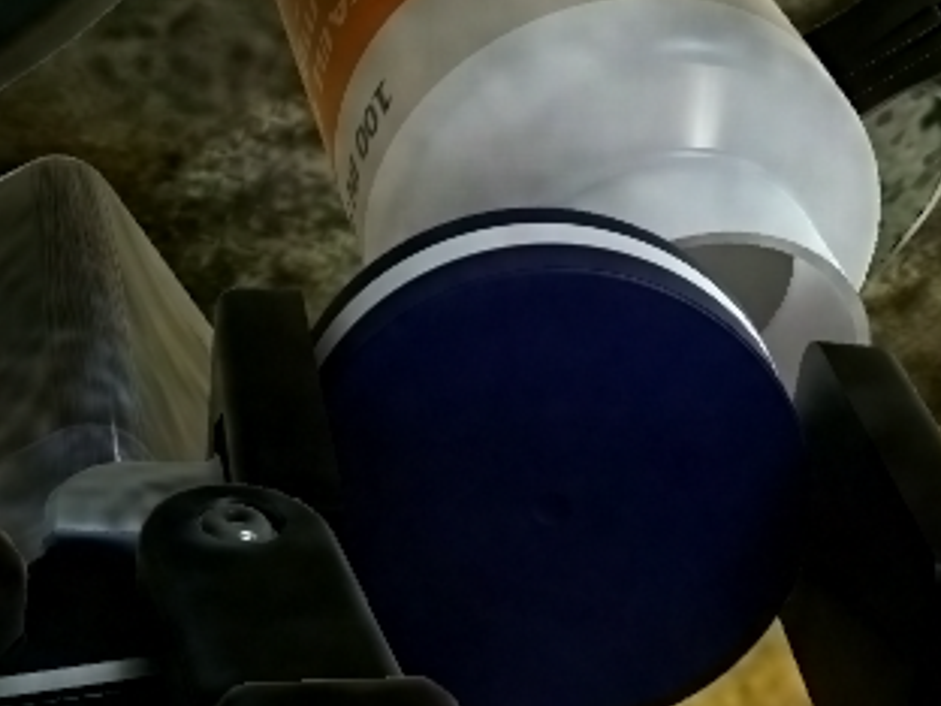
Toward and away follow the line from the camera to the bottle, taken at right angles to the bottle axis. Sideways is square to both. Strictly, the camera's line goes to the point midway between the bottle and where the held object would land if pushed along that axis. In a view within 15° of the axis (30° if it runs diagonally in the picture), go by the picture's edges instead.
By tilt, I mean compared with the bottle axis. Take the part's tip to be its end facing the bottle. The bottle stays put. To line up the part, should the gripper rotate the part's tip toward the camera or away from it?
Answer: Rotate the tip 18° toward the camera.

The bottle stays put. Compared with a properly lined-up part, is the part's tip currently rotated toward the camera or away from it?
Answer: The tip is rotated 18° away from the camera.

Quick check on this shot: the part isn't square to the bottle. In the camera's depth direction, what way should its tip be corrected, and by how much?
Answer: Toward the camera, 18°

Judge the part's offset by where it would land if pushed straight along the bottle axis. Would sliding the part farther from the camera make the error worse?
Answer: No

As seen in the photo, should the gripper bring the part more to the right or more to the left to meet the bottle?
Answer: It should bring it more to the right.
